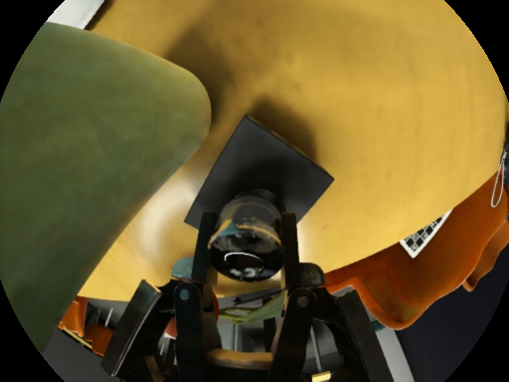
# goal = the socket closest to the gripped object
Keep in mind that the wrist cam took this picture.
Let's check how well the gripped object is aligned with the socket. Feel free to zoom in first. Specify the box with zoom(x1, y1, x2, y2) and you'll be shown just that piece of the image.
zoom(190, 170, 330, 310)
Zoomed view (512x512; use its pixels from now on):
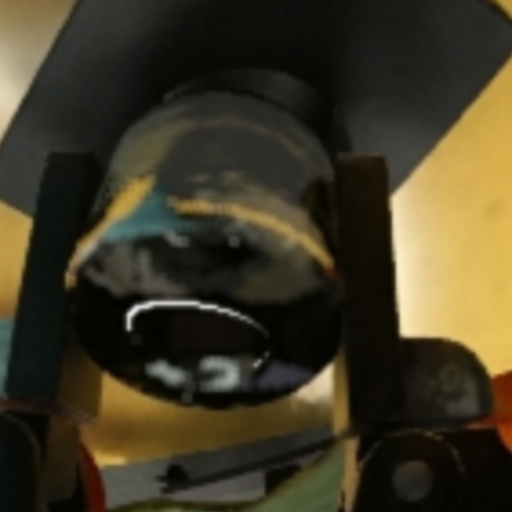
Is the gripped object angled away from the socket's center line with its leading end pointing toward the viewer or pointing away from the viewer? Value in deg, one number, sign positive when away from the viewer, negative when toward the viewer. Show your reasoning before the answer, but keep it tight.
Leading end at (222, 183)
30 mm back along its center line: (208, 312)
If it were straight, that would be at (224, 313)
The difference has a component of 1.3 px toward the viewer
At about 5.17 px/mm, that's 1.3 / 5.17 = 0.3 mm
Its tail end leans asin(0.3 / 30) = 1° that way, so its leading end points away from the viewer
=> 1
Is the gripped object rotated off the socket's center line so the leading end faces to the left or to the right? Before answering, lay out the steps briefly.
Leading end at (222, 183)
30 mm back along its center line: (208, 312)
If it were straight, that would be at (224, 313)
The difference has a component of 15.8 px to the left
At about 7.61 px/mm, that's 15.8 / 7.61 = 2.1 mm
Its tail end leans asin(2.1 / 30) = 4° that way, so its leading end points to the right
=> right
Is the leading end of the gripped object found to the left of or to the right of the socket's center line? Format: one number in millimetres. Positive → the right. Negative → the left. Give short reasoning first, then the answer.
Leading end at (222, 183), socket at (244, 167)
Gap along the axis ≈ 4.8 mm
Pushed straight in, it lands at (222, 167)
Its miss has a component of 21.8 px to the left
Scale that way ≈ 5.78 px/mm
Offset = 21.8 / 5.78 = 3.8 mm
=> -3.8
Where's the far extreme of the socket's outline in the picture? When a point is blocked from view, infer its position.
(246, 250)
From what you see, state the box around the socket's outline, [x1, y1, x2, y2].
[133, 68, 353, 250]
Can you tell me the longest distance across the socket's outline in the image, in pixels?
220 px
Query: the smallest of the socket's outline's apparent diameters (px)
181 px
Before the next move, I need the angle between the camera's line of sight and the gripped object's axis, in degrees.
35°
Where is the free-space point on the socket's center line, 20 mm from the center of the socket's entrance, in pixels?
(248, 242)
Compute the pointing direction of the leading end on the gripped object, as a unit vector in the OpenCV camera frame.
[0.05, -0.44, 0.90]
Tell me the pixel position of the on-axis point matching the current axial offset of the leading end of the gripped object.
(245, 183)
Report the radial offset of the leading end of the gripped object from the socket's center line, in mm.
3.8 mm
